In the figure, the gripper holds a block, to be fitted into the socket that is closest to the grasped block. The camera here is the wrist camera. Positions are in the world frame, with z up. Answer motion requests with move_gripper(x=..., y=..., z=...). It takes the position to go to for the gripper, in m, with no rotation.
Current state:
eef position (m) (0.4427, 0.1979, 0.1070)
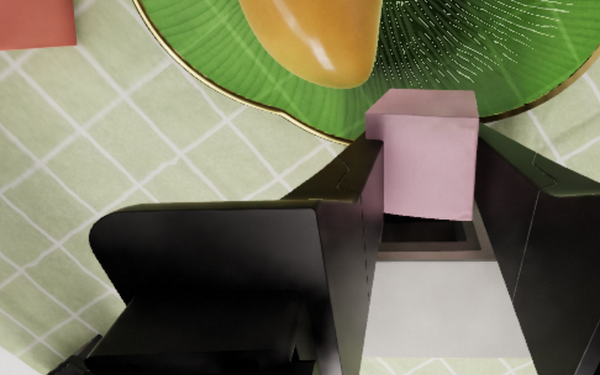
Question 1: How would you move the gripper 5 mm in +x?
move_gripper(x=0.4477, y=0.1979, z=0.1070)
